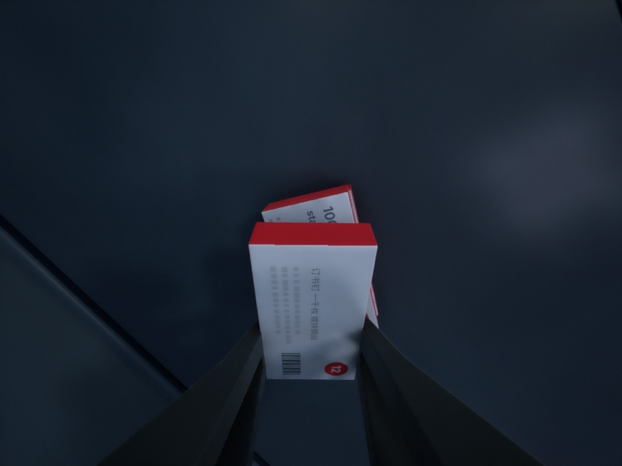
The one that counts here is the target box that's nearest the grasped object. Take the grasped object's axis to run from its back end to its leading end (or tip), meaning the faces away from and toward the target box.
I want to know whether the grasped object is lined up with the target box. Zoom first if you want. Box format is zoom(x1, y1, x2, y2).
zoom(140, 40, 500, 400)
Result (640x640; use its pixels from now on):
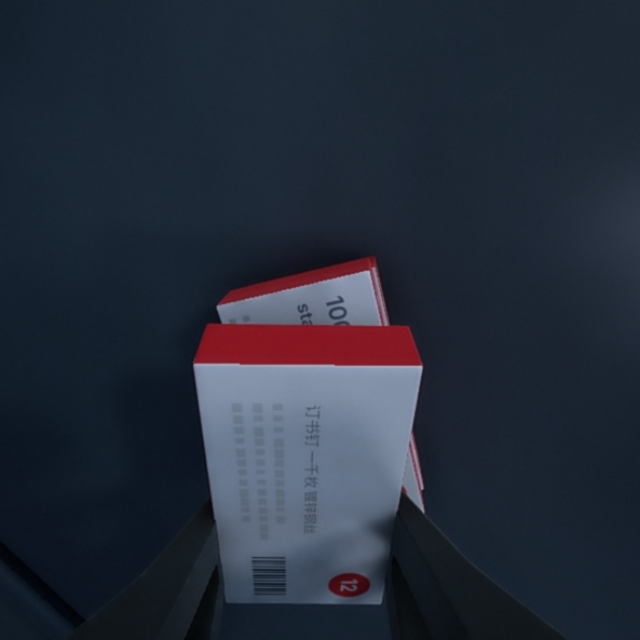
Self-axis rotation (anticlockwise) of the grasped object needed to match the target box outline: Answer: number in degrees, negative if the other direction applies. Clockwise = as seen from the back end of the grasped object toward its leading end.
17
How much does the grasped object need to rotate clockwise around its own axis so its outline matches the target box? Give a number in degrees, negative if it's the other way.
-17
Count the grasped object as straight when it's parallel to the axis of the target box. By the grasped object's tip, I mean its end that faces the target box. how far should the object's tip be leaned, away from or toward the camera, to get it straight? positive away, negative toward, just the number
+9°
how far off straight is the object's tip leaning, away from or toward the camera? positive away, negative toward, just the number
-9°
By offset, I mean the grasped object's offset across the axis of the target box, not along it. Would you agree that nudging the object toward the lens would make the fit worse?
No
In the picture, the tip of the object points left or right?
left
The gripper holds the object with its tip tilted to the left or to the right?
The tip is tilted to the left.
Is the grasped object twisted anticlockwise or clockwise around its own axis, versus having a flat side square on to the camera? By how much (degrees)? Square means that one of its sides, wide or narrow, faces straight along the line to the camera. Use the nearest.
clockwise, 1°
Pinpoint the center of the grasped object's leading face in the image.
[305, 458]
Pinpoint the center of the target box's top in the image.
[327, 417]
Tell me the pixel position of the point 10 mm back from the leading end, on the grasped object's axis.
[305, 496]
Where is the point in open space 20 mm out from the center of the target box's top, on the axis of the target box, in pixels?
[319, 467]
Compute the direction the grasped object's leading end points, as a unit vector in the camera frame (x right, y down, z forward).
[0.00, -0.53, 0.85]
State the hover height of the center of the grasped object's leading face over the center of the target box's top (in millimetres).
16.3 mm
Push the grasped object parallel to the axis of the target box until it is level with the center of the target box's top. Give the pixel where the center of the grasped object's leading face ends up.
[313, 419]
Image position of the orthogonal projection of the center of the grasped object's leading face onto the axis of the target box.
[321, 456]
